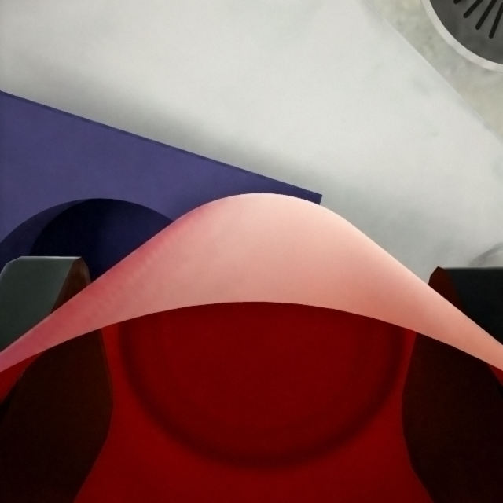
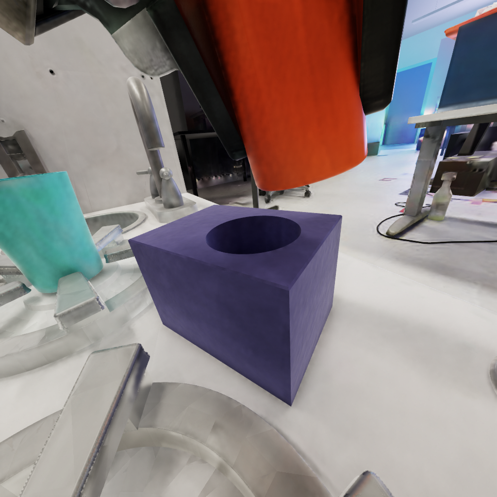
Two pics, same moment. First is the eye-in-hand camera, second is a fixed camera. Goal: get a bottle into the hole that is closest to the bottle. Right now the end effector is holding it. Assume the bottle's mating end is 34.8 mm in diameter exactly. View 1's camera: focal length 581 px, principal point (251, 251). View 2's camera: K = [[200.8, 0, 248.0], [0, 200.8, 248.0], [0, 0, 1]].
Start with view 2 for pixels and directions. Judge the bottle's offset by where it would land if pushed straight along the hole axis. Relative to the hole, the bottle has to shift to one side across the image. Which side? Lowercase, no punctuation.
left

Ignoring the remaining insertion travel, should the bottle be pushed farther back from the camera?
Yes.

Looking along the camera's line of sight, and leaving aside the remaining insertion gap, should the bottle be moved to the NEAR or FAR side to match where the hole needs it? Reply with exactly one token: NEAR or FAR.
FAR

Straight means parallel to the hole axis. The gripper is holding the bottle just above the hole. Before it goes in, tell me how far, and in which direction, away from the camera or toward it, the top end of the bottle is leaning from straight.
2 degrees, toward the camera

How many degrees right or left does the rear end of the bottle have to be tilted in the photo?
12° right.

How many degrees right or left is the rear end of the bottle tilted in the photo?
12° left.

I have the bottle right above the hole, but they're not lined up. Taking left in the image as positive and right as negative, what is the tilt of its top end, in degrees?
12°
